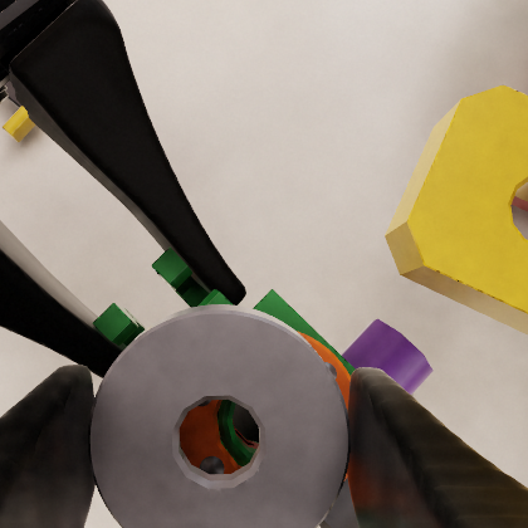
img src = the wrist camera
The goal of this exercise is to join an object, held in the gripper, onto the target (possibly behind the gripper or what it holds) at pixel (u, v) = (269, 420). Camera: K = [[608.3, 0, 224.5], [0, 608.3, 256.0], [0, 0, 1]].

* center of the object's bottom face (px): [219, 424]
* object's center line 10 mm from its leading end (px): [219, 441]
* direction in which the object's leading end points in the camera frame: [0.01, -0.03, 1.00]

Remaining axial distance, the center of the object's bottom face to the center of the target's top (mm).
Unclear when looking along the axis: about 3 to 17 mm. A side view would help.
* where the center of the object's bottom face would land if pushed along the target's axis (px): [220, 419]

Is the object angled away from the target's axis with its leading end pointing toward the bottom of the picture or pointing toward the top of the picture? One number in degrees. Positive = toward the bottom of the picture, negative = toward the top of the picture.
-11

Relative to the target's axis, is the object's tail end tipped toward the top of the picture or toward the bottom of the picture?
down
